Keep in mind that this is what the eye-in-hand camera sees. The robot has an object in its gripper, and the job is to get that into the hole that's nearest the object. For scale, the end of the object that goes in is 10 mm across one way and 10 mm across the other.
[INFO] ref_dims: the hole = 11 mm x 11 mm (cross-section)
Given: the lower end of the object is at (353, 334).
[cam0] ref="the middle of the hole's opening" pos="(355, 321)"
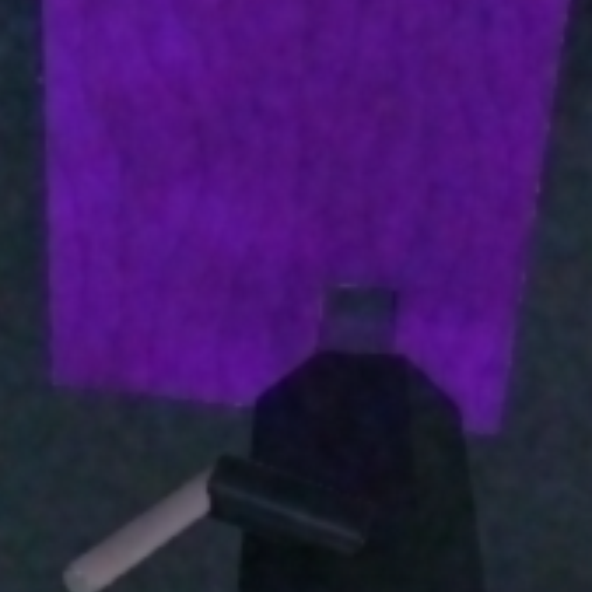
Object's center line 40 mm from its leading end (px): (356, 517)
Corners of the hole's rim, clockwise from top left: (320, 283), (396, 292), (389, 357), (314, 349)
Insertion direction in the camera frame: [0.12, -0.45, 0.89]
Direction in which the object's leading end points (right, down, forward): [0.04, -0.49, 0.87]
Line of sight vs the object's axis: 33°
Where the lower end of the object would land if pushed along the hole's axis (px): (358, 295)
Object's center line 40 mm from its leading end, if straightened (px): (330, 504)

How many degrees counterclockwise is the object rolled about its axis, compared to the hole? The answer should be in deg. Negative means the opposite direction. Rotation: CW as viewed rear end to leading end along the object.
1

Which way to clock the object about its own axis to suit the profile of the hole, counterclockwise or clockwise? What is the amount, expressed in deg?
Clockwise, 1°

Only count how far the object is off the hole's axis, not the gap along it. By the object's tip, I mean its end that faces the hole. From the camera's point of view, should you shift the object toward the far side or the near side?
The far side

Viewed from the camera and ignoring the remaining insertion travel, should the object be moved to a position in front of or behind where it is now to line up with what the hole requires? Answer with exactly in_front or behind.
behind

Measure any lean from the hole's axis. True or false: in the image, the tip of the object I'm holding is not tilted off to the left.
False

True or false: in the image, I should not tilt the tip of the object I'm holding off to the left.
True

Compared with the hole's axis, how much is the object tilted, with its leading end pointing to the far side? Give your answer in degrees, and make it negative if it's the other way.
-2

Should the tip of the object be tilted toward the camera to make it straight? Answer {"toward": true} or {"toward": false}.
{"toward": false}
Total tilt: 5°
